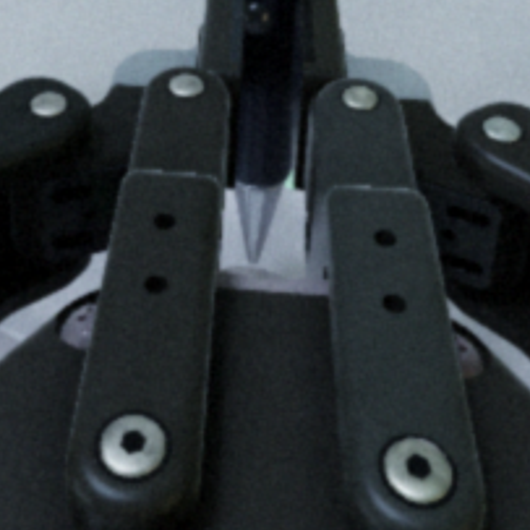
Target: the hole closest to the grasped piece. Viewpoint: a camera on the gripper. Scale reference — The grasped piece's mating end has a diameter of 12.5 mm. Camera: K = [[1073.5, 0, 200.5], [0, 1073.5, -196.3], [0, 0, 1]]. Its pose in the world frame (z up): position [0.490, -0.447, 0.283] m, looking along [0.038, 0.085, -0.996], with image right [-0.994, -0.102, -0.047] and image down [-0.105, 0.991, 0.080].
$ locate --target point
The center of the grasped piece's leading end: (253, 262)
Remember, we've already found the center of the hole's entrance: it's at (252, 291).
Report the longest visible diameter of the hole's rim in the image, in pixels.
97

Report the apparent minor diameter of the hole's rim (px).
51

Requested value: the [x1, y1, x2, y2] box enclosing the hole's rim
[204, 266, 300, 319]

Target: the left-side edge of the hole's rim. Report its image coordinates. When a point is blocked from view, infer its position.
(204, 284)

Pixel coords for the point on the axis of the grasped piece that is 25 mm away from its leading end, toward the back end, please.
(260, 145)

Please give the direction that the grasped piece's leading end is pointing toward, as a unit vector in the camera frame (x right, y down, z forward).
[-0.04, 0.97, 0.25]

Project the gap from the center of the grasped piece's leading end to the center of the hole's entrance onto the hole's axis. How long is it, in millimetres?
4.3 mm

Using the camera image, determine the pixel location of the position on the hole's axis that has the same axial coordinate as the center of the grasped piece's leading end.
(255, 269)

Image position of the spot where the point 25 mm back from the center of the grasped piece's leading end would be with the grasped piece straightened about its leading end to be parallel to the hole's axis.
(267, 135)

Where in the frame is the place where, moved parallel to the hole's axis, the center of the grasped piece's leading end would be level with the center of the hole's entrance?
(250, 283)

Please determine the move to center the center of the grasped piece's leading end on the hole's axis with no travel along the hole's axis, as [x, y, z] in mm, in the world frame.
[-0.4, 0.0, 2.8]

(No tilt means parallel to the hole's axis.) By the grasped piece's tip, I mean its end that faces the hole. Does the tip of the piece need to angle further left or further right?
Further left

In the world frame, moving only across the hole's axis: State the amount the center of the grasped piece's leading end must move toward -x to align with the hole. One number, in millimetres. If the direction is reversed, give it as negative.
+0.4

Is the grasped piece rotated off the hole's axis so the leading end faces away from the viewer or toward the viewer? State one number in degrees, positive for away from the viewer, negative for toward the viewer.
+10
